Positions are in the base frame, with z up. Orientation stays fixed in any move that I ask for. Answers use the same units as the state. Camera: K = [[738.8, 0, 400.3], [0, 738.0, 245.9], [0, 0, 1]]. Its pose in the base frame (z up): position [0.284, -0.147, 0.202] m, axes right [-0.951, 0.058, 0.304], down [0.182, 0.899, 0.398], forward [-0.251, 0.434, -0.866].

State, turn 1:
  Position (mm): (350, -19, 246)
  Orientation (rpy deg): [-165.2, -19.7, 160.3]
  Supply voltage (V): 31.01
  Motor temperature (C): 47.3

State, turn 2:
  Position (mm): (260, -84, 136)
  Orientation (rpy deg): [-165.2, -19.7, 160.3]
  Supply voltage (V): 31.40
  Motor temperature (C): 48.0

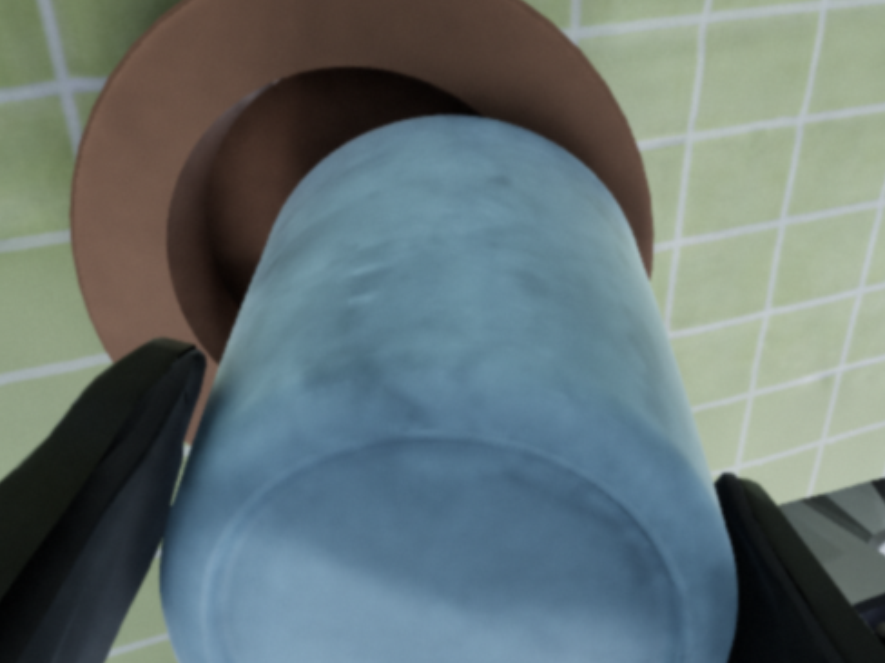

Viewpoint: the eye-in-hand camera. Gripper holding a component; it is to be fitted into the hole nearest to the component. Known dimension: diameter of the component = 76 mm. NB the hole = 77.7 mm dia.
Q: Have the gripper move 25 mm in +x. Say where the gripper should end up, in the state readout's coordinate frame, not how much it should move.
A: (285, -84, 136)
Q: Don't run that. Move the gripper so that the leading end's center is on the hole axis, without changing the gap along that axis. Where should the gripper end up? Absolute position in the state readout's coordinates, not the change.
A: (277, -92, 128)
